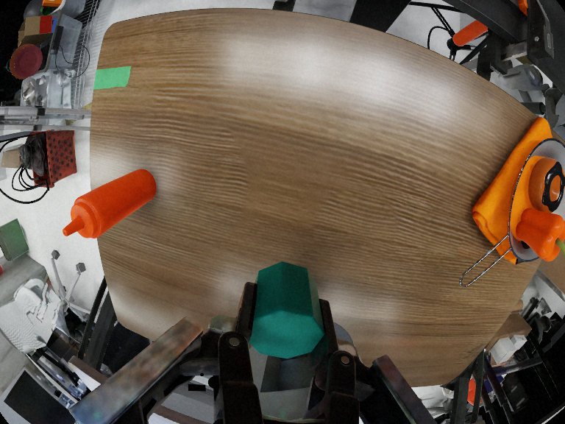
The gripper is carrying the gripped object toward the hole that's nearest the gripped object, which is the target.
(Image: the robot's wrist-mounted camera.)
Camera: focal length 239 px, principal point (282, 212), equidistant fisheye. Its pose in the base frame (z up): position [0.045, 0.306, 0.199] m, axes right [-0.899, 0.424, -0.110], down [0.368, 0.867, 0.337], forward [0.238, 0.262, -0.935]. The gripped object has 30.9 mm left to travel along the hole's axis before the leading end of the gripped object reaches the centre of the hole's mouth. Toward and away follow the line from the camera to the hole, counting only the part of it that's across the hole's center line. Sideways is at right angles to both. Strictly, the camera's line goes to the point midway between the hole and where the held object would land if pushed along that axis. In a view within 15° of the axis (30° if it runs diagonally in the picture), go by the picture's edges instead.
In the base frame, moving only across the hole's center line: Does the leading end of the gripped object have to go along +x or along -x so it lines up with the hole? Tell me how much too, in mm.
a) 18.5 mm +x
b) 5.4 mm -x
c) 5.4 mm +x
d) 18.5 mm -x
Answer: a
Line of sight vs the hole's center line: 42°
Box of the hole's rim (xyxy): [259, 335, 318, 392]

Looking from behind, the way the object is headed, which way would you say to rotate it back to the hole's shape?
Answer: Clockwise.

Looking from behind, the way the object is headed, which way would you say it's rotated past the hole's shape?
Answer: Counterclockwise.
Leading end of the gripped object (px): (298, 328)

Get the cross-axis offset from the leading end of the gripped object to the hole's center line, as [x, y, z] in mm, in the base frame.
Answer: [18.5, 0.0, 2.8]

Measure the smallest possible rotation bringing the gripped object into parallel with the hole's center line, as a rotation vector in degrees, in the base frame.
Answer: [5, 0, -1]

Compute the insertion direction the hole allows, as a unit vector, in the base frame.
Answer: [0.00, 1.00, 0.00]
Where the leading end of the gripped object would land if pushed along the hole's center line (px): (316, 356)

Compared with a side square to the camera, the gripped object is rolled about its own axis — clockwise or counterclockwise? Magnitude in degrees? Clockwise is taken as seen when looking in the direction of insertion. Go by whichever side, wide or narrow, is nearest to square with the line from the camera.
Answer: Clockwise, 24°
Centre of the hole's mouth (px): (290, 364)
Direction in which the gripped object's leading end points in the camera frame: [0.45, 0.83, 0.33]

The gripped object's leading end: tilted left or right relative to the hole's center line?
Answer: Right

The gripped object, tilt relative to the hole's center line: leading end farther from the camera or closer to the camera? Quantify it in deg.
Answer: Farther, 3°

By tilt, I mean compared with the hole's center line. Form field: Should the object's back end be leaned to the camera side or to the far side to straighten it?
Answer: The back end should be leaned 3° to the far side.
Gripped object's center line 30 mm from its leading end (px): (274, 297)
